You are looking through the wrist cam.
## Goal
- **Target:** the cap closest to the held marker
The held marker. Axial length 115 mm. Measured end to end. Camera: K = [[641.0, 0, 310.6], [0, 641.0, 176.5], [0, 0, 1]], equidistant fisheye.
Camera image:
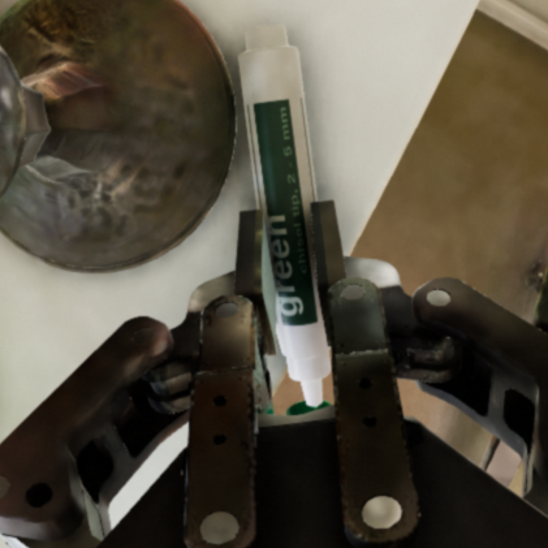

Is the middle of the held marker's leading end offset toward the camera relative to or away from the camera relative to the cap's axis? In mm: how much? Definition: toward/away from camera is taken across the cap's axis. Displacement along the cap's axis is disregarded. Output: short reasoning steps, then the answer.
Leading end at [315, 408], cap at [309, 409]
Gap along the axis ≈ 1.2 mm
Pushed straight in, it lands at [315, 411]
Its miss has a component of 3.3 px toward the camera
Scale that way ≈ 1.35 px/mm
Offset = 3.3 / 1.35 = 2.4 mm
Final answer: toward, 2.4 mm

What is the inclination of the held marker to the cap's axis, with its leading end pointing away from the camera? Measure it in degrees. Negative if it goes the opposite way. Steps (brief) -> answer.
Leading end at [315, 408]
50 mm back along its center line: [294, 253]
If it were straight, that would be at [294, 252]
The difference has a component of 0.9 px toward the camera
At about 0.68 px/mm, that's 0.9 / 0.68 = 1.3 mm
Its rear end leans asin(1.3 / 50) = 1° that way, so its leading end points away from the camera
Final answer: 1

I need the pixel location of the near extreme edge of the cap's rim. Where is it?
[310, 418]

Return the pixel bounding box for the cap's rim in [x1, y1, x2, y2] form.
[288, 400, 329, 418]

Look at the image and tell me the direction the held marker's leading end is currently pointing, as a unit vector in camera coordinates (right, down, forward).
[0.12, 0.99, 0.11]

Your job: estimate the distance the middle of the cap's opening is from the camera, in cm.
20.5 cm
